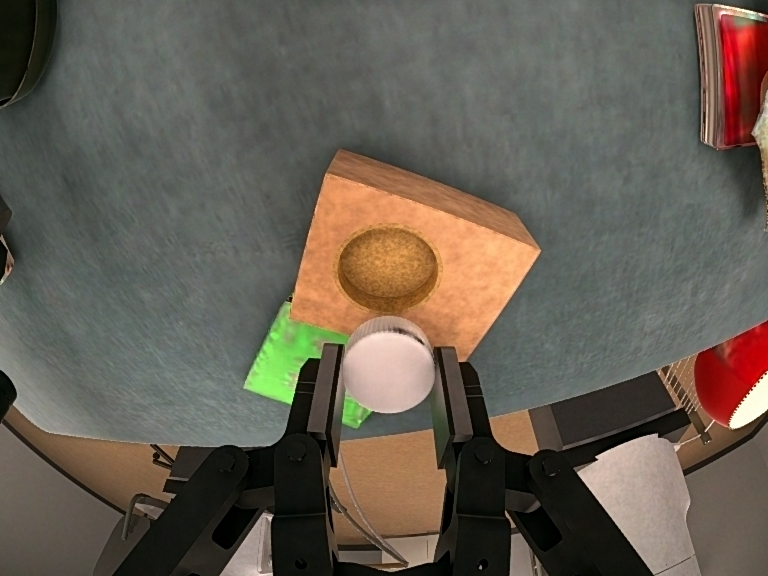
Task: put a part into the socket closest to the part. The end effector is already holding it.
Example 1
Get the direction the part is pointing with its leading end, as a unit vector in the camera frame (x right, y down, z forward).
[0.00, -0.26, 0.96]
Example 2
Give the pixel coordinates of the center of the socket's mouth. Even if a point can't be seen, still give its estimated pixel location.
(387, 273)
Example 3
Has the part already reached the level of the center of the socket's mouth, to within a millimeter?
No
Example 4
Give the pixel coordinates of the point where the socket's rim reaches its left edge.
(337, 272)
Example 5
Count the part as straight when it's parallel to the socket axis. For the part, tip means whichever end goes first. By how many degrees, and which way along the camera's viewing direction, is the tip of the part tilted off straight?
21° away from the camera
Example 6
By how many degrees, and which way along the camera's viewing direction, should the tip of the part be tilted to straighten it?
21° toward the camera
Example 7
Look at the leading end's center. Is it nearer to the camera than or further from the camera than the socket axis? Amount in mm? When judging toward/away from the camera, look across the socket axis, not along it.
Further, 23.5 mm
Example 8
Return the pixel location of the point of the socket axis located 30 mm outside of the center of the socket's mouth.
(387, 328)
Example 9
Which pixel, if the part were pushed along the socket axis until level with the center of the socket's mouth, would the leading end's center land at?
(388, 320)
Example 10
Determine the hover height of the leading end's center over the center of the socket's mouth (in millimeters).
19.2 mm
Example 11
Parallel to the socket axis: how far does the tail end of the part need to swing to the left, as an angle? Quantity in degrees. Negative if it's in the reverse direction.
1
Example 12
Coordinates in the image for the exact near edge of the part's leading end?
(388, 314)
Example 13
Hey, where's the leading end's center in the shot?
(388, 354)
